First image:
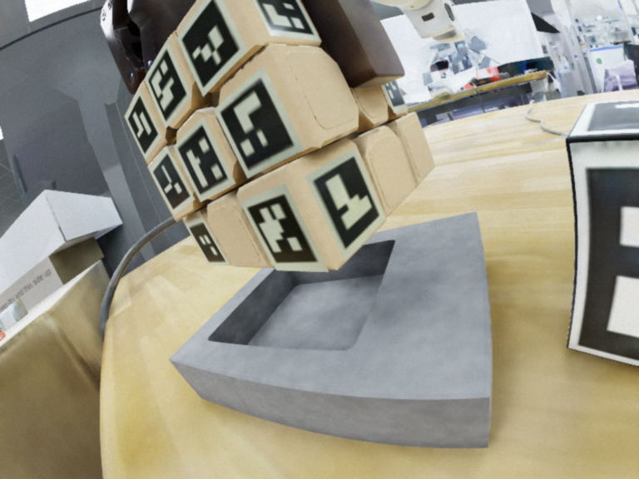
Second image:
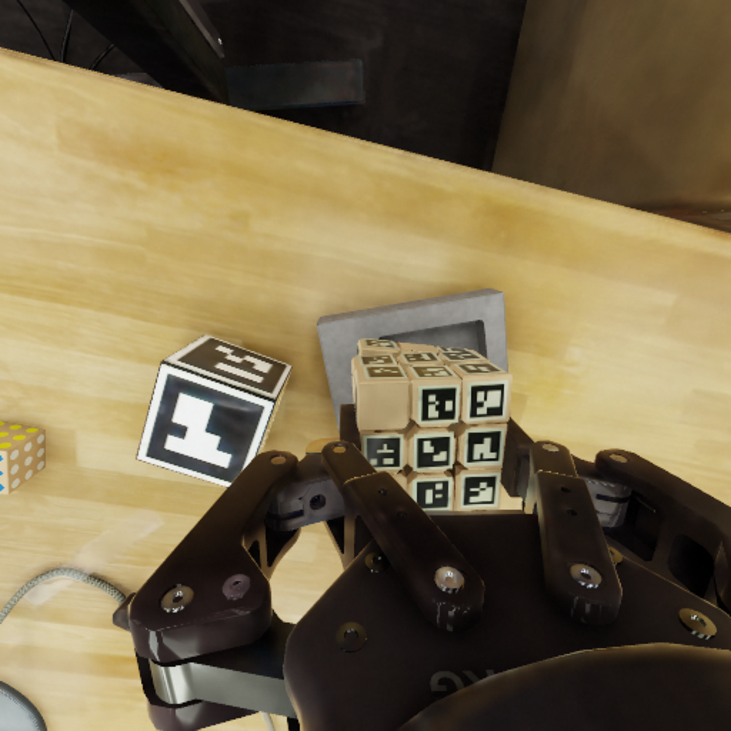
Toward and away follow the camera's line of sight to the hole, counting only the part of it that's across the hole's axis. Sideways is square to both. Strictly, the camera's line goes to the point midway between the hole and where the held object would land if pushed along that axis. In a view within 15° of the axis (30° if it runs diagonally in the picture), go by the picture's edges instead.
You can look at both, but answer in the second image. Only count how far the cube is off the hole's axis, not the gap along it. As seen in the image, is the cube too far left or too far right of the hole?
Too far left

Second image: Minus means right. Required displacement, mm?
-18.2 mm

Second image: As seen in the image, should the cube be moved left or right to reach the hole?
Right

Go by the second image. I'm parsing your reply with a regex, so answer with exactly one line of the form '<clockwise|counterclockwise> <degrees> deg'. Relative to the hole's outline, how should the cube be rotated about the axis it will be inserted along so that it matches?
counterclockwise 15 deg
